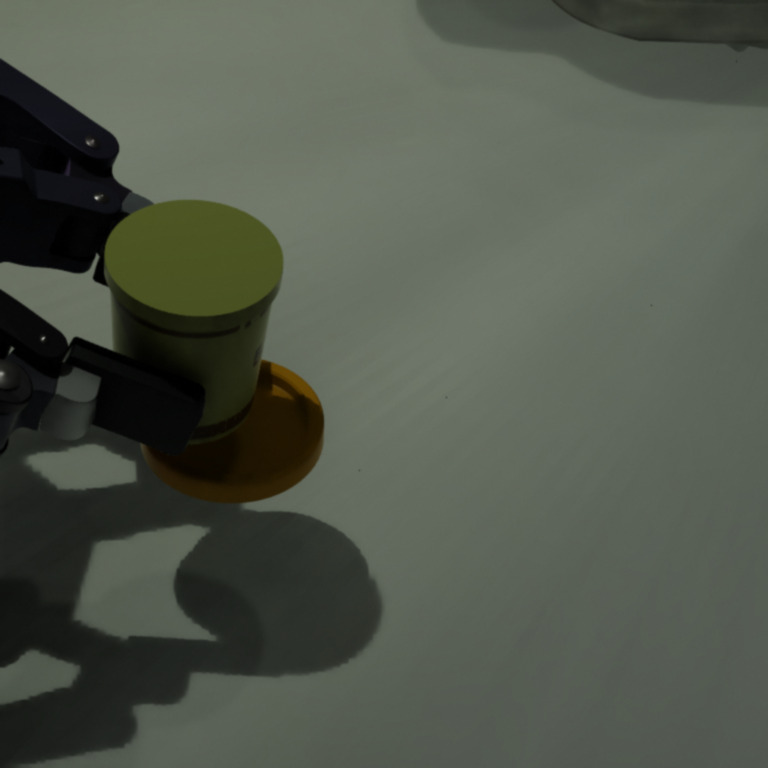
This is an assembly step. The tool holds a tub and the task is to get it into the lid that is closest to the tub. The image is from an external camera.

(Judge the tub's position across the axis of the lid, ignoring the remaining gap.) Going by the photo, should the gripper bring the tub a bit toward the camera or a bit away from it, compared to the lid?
A bit toward the camera, 1 mm.
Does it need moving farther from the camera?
No.
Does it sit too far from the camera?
Yes.
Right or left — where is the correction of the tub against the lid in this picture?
Right
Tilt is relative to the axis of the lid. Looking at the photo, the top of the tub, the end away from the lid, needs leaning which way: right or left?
left
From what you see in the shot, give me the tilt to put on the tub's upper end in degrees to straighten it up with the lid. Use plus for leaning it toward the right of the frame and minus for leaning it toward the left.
-4°
